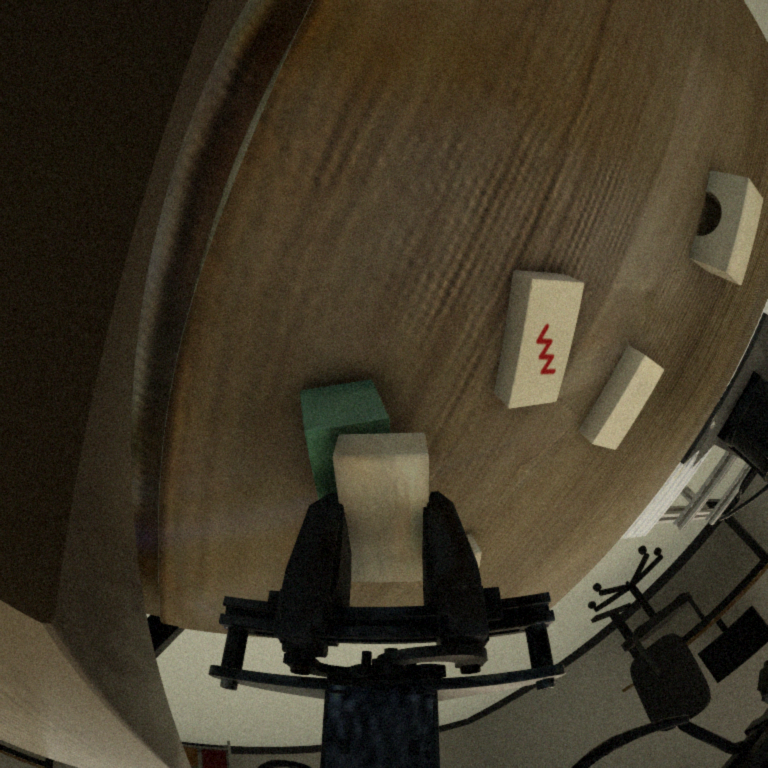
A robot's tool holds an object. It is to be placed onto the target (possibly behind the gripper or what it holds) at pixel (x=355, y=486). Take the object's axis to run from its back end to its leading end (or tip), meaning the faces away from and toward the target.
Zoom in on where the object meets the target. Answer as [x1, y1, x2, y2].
[220, 350, 490, 620]
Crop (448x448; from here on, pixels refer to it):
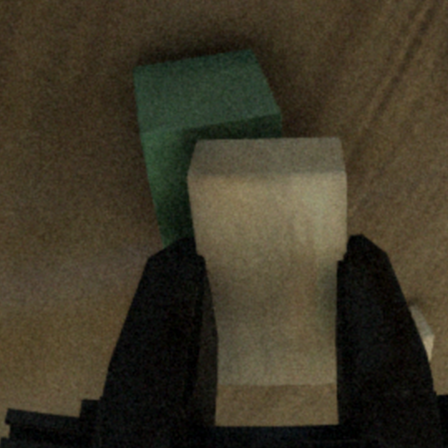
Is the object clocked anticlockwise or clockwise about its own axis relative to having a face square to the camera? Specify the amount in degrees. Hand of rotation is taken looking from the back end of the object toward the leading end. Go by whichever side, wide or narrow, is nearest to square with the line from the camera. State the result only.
anticlockwise, 4°
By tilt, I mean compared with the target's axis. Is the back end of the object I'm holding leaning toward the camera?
Yes.
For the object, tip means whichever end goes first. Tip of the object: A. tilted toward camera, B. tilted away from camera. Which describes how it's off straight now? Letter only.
B
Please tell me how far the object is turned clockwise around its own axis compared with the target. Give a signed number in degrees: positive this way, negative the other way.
0
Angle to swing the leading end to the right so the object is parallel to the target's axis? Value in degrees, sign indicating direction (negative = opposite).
-13
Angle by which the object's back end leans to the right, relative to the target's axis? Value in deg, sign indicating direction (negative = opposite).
-13
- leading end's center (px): [276, 253]
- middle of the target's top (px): [224, 227]
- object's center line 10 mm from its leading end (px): [275, 281]
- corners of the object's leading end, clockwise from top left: [195, 138], [343, 134], [340, 341], [222, 343]
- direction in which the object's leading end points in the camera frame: [0.02, -0.35, 0.94]
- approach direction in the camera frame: [-0.24, -0.48, 0.85]
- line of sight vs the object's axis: 39°
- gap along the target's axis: 11.0 mm
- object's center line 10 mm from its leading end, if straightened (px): [287, 285]
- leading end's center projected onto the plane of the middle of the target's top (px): [264, 220]
